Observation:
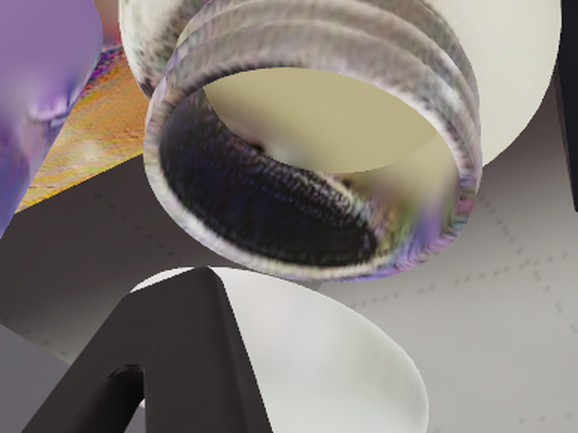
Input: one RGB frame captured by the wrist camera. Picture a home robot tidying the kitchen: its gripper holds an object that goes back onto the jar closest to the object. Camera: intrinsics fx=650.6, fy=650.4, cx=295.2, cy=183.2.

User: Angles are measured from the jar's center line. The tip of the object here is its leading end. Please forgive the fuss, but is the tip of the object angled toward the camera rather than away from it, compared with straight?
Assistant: Yes

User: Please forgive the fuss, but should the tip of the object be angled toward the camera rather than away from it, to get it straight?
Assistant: No

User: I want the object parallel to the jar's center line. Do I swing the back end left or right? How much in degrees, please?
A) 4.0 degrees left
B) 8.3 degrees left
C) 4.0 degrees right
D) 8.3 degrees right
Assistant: D

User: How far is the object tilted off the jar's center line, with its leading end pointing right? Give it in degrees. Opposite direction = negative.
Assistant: +8.3

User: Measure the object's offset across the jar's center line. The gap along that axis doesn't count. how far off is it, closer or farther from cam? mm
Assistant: farther, 26 mm

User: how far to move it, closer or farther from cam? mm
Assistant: closer, 26 mm
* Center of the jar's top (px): (305, 189)
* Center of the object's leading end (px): (279, 338)
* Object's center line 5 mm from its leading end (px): (269, 367)
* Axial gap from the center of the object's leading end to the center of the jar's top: 10 mm
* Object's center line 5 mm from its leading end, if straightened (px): (274, 367)
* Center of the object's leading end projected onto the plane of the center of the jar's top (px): (289, 286)
